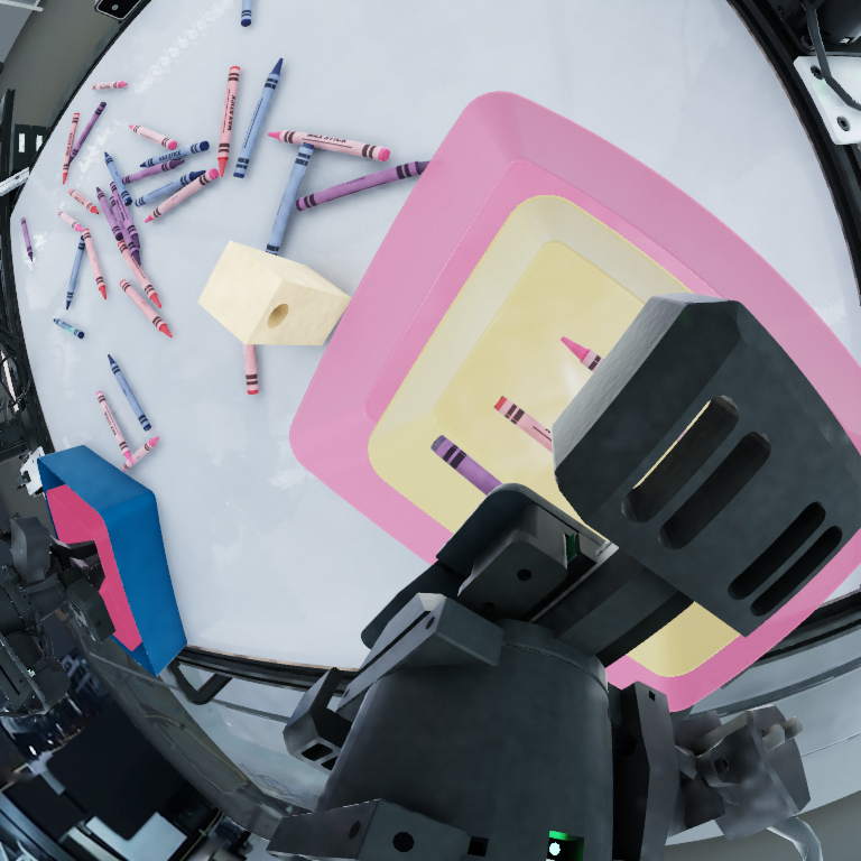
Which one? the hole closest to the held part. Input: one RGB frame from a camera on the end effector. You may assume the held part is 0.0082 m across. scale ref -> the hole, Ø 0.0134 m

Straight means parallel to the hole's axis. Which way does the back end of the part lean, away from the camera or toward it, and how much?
Toward the camera, 4.4 degrees.
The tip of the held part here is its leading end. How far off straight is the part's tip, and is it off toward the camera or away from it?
4.4°, away from the camera
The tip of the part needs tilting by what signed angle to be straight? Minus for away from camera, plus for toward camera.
+4.4°
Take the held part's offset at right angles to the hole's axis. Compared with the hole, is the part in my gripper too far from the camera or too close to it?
It's too far from the camera.
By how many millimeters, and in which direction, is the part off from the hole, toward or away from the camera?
3.5 mm away from the camera
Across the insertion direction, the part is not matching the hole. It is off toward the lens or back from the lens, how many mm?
Back from the lens, 3.5 mm.
